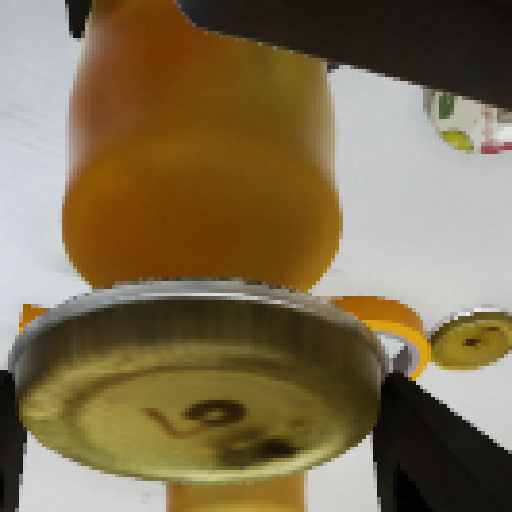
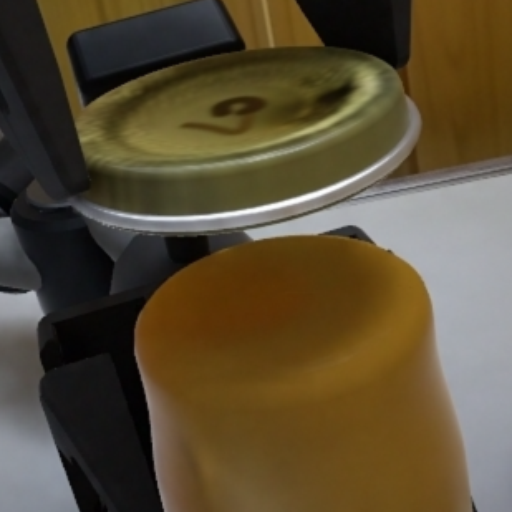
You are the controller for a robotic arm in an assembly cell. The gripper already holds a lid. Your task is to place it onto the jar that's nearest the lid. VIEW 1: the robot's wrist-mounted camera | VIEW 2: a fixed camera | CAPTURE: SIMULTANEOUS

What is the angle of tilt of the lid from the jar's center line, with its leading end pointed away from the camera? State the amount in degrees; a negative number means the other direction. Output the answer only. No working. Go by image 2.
+4
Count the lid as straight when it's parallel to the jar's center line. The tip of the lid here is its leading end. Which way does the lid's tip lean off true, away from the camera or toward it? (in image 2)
Away
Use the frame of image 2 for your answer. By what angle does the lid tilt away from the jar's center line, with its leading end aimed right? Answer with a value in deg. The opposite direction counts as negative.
-1
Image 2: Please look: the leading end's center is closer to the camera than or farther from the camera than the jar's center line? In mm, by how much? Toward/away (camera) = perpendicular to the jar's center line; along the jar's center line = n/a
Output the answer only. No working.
farther, 1.7 mm
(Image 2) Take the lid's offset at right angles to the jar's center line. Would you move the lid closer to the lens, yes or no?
Yes
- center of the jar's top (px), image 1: [201, 255]
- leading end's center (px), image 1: [198, 376]
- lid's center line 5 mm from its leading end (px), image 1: [198, 405]
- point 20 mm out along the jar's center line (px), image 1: [201, 350]
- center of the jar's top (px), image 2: [272, 292]
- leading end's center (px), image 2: [234, 151]
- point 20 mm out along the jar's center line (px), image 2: [251, 188]
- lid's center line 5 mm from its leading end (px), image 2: [229, 123]
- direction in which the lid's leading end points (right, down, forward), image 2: [0.21, 0.89, 0.41]
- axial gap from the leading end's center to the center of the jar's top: 26.3 mm
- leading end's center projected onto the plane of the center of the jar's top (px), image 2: [263, 289]
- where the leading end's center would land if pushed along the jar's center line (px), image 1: [198, 247]
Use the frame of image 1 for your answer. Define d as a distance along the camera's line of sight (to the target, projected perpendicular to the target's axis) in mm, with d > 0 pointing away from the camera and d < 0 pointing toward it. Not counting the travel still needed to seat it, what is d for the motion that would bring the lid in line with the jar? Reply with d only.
2.2
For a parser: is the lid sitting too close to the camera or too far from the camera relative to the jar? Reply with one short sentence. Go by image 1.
It is too close to the camera.
